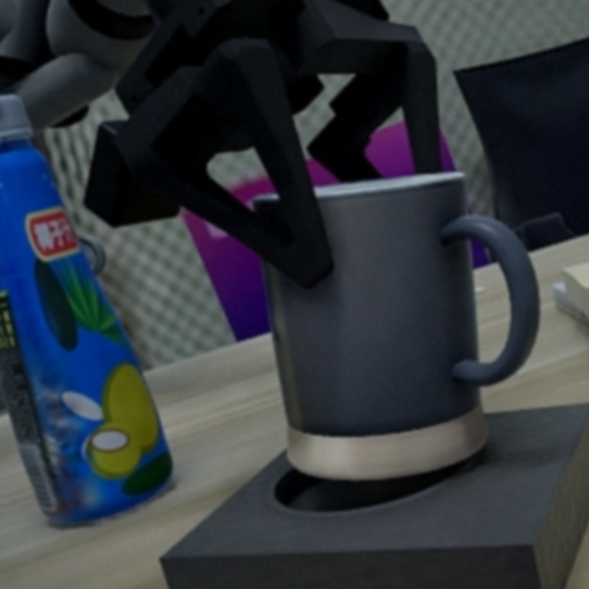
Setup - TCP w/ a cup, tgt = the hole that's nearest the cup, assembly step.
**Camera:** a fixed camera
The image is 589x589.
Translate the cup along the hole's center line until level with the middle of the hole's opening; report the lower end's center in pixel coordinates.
(391, 462)
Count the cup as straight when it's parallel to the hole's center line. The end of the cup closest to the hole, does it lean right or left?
It leans left.
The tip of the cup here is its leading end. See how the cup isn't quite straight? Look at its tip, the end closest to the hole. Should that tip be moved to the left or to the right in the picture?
Right
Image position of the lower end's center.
(388, 448)
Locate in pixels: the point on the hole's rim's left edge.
(273, 492)
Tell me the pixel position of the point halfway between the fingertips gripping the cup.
(385, 261)
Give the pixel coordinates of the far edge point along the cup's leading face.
(380, 421)
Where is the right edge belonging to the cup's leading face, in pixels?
(485, 434)
